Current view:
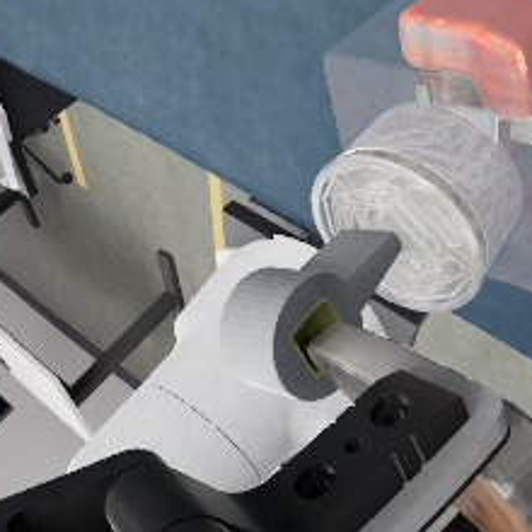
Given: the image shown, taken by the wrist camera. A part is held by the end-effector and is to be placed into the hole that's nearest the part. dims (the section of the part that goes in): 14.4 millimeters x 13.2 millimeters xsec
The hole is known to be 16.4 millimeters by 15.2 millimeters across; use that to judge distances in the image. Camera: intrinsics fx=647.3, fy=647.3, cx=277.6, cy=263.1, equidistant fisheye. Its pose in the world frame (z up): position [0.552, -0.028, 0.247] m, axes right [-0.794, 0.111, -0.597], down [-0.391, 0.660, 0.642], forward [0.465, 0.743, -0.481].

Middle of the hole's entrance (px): [321, 338]
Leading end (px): [324, 338]
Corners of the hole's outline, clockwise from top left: [324, 297], [347, 340], [317, 378], [291, 336]
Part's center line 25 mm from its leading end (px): [376, 378]
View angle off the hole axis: 47°
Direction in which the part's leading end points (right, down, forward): [-0.43, -0.29, 0.86]
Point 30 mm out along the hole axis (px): [410, 356]
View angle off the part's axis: 38°
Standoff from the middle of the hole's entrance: 3.4 mm
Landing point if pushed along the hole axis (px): [315, 336]
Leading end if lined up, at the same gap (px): [330, 340]
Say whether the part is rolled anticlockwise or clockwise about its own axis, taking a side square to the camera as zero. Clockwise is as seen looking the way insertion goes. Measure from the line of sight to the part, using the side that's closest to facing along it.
Clockwise
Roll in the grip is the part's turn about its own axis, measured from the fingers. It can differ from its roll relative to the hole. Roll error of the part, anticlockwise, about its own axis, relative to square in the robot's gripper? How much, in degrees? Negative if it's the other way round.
2
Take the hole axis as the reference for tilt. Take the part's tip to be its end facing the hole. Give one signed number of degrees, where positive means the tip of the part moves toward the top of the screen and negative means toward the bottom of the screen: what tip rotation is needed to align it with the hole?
-16
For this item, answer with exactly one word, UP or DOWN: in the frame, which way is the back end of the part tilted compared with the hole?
DOWN
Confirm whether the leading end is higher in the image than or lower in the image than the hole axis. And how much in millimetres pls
0.2 mm higher
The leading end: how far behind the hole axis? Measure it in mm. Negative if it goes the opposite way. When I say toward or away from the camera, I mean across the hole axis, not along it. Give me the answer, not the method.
-2.4
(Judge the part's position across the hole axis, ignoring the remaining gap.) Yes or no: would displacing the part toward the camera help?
No
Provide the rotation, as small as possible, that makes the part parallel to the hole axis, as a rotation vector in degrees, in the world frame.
[9, -18, 0]
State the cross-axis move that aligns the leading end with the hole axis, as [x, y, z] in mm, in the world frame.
[-0.9, 1.8, -1.3]
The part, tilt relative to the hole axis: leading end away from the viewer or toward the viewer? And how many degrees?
12° away
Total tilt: 20°
